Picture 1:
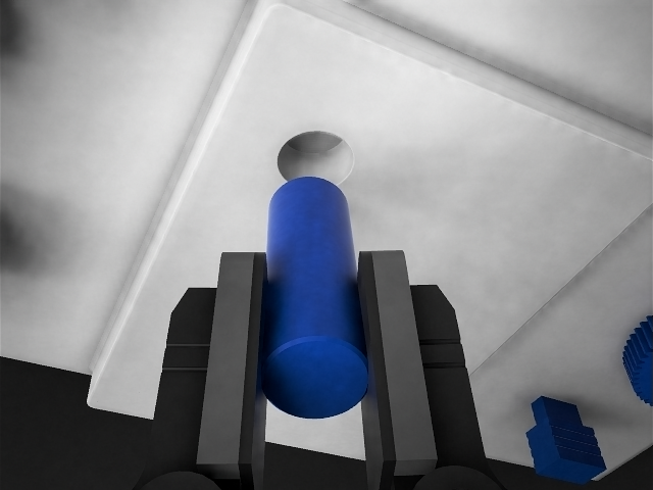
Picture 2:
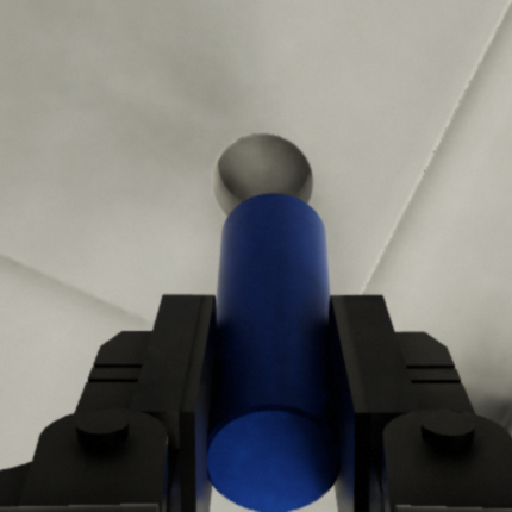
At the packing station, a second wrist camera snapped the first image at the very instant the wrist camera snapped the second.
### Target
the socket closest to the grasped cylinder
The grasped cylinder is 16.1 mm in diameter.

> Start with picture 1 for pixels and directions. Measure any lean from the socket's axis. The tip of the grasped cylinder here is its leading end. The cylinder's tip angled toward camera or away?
away
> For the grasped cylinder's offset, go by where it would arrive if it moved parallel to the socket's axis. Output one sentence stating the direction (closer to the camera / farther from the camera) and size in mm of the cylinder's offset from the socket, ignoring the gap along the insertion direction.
The cylinder is 3.5 mm closer to the camera.
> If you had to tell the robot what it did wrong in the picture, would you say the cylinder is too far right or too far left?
I'd say it's too far left.
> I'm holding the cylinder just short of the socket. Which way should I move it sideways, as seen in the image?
Right.
